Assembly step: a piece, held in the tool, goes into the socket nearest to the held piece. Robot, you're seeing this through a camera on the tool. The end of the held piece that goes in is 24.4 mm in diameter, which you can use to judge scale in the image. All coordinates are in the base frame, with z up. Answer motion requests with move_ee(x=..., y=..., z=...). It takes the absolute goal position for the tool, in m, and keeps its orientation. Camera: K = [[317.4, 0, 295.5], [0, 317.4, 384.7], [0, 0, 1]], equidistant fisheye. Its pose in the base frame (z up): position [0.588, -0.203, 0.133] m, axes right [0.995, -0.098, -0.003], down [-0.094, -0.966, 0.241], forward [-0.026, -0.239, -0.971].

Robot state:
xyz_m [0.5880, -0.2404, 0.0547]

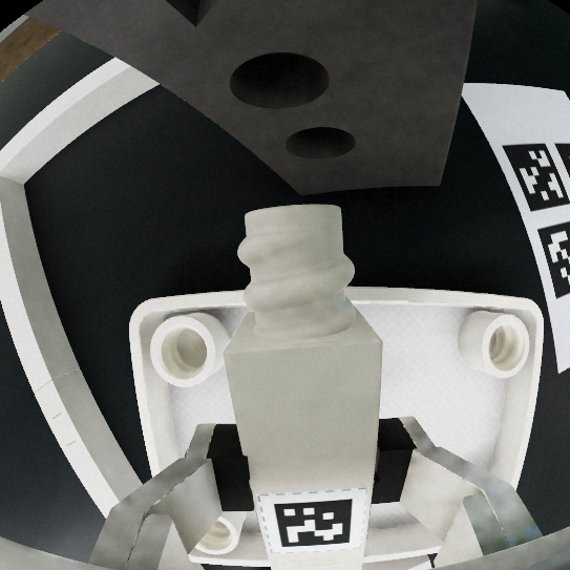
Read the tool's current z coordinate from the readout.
0.0547
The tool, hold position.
move_ee(x=0.5880, y=-0.2404, z=0.0547)
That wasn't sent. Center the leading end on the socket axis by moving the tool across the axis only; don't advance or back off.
move_ee(x=0.5867, y=-0.2403, z=0.0496)
